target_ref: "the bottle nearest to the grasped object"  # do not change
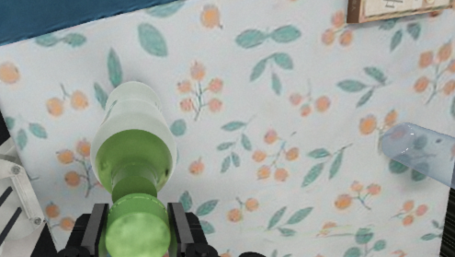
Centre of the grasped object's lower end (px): (138,219)
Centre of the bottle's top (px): (134,196)
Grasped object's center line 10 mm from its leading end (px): (138,232)
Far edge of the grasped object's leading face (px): (138,244)
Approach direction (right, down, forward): [-0.11, -0.34, 0.93]
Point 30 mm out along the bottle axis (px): (135,228)
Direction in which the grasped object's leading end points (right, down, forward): [-0.10, -0.34, 0.93]
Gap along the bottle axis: 19 mm
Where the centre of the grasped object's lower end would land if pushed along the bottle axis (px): (137,199)
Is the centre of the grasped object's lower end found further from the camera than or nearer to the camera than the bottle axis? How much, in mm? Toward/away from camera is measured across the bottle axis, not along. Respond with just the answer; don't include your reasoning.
2 mm further
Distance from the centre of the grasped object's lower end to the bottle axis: 3 mm
